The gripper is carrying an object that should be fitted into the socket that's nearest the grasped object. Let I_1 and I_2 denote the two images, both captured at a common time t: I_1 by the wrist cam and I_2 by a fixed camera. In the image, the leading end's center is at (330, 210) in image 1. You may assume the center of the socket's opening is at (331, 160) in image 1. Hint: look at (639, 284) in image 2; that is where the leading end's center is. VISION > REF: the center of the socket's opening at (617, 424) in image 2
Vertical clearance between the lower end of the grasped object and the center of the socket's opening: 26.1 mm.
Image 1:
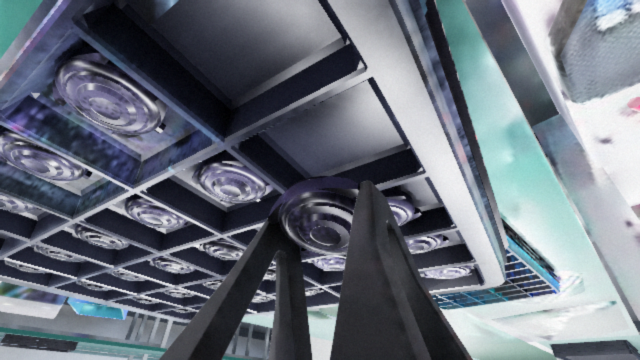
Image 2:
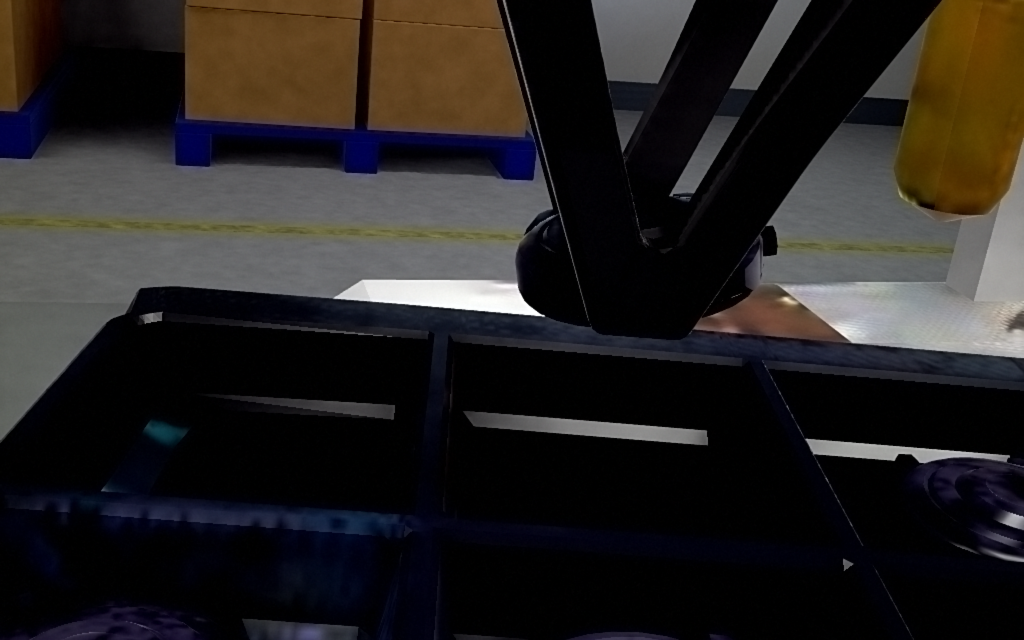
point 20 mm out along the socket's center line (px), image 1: (330, 197)
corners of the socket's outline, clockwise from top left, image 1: (230, 147), (372, 77), (426, 172), (307, 208)
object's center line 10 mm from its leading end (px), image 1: (326, 230)
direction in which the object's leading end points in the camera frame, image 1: [0.16, -0.68, 0.72]
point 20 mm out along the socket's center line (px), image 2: (633, 318)
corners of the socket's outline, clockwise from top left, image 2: (450, 333), (746, 359), (843, 547), (436, 515)
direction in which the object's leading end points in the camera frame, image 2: [0.11, 0.92, 0.38]
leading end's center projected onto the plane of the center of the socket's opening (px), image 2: (618, 425)
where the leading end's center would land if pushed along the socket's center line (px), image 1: (331, 160)

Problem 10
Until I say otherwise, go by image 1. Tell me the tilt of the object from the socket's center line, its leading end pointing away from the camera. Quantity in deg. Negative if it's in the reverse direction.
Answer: +10

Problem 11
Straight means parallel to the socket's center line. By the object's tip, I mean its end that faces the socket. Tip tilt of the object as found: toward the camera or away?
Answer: As found, the tip is tilted 10° away from the camera.

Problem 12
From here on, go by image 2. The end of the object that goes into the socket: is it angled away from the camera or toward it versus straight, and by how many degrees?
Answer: Away from the camera, 2°
